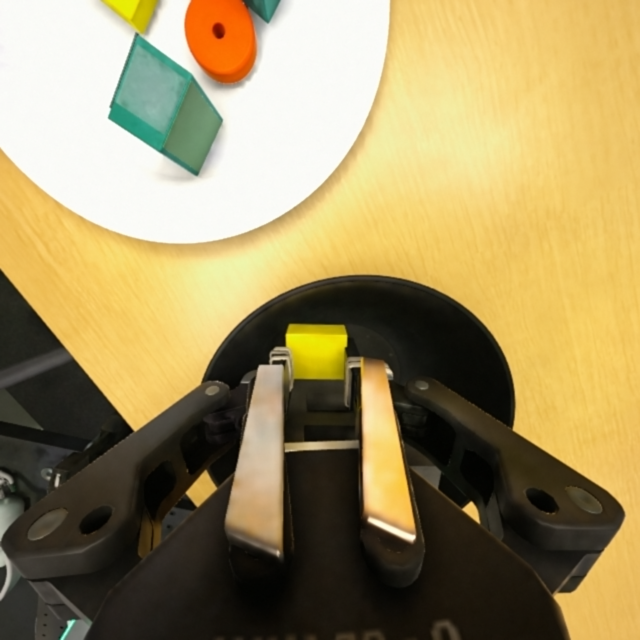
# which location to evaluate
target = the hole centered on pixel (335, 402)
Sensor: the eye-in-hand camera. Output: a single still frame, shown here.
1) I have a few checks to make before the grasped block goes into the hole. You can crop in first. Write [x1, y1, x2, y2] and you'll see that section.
[230, 250, 440, 460]
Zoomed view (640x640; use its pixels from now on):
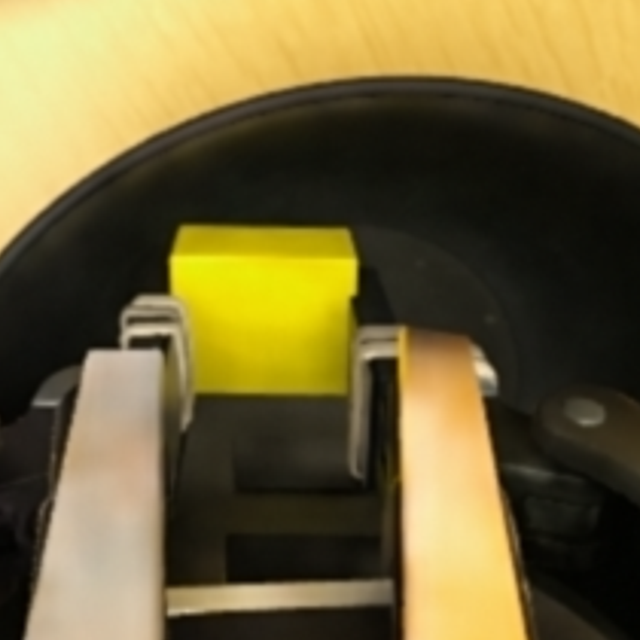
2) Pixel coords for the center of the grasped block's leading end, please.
(263, 372)
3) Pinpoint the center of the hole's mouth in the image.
(322, 464)
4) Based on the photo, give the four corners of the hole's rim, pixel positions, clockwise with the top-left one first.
(233, 436), (404, 438), (423, 496), (229, 493)
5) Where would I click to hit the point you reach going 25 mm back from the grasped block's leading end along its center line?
(266, 255)
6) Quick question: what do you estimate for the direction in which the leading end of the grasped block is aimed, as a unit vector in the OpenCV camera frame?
[-0.02, 0.94, 0.35]
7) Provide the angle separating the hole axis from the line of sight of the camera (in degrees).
56 degrees
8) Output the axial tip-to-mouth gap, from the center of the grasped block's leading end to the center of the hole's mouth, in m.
0.0226 m
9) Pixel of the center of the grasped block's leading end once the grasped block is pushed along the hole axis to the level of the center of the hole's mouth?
(261, 473)
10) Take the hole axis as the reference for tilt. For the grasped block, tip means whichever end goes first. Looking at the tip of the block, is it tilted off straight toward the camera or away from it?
Away
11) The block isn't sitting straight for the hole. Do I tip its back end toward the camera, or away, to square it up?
Away
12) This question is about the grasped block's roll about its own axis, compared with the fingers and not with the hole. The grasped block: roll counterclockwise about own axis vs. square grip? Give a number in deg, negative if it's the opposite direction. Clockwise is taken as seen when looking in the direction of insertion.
-2
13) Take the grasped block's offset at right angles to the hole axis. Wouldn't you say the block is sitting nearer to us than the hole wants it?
Yes
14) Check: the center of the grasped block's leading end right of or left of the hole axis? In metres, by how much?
Left, 0.0124 m
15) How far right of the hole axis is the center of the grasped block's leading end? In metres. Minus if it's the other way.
-0.0124
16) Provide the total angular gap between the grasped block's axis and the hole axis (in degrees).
5 degrees
